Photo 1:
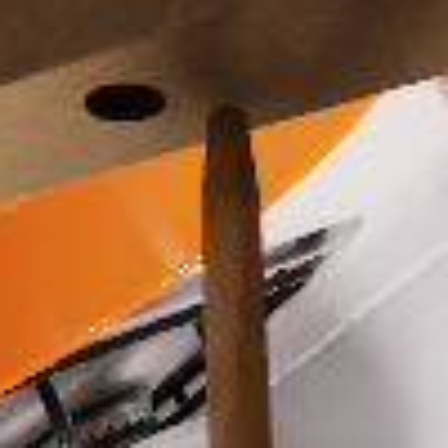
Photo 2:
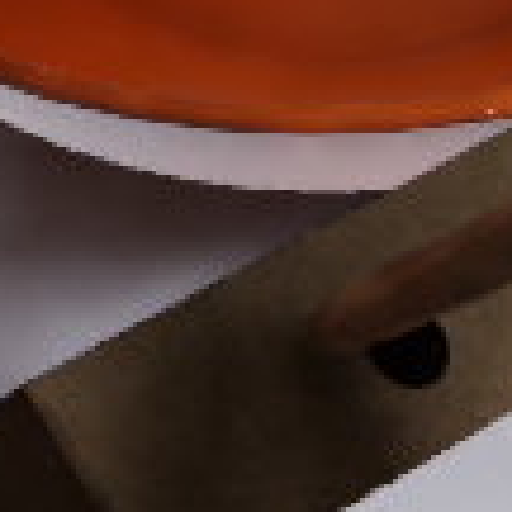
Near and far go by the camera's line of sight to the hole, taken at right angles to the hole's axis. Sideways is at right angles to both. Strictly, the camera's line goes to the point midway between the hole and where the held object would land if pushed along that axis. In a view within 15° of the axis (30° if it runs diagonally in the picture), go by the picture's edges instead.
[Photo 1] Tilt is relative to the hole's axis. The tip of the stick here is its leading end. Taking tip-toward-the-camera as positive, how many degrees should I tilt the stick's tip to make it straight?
4.1 degrees

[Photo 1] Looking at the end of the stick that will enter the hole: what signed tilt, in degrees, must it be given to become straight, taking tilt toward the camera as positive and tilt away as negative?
4.1°

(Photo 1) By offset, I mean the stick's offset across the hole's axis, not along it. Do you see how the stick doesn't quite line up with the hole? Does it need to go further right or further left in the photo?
It needs to go further left.

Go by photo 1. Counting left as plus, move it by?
8.6 mm

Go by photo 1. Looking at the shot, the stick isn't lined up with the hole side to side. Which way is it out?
Right

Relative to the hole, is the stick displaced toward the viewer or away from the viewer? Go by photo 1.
Toward the viewer

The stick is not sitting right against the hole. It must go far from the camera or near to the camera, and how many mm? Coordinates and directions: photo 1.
Far from the camera, by 0.7 mm.
